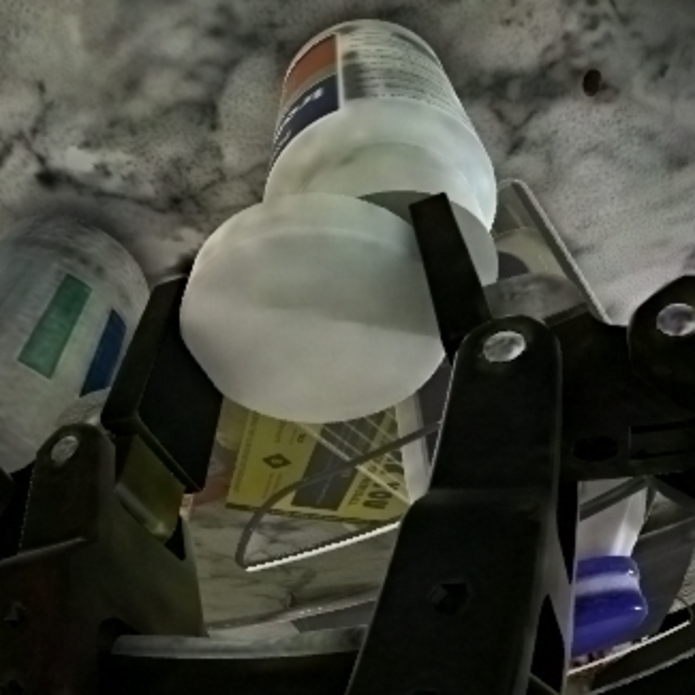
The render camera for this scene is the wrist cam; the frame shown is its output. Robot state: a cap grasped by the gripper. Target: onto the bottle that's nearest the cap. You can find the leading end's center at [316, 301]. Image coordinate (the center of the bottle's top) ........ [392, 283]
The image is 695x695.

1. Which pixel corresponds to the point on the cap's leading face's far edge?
[324, 384]

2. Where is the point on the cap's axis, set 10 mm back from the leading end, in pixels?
[315, 338]

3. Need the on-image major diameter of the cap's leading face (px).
252

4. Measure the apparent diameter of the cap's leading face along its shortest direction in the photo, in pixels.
192

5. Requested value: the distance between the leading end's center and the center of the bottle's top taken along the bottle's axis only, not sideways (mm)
3

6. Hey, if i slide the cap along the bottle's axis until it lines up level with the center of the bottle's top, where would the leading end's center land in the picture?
[316, 290]

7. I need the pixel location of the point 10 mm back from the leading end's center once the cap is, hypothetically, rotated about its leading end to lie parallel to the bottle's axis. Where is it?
[315, 339]

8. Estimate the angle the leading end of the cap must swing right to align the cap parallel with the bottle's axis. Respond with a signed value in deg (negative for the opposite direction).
0

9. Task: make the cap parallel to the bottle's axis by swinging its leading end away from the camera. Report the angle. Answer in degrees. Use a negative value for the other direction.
-1

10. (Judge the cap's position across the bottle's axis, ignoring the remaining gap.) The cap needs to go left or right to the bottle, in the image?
Right

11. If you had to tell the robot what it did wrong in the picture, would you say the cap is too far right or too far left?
I'd say it's too far left.

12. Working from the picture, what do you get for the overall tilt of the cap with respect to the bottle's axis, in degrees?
1
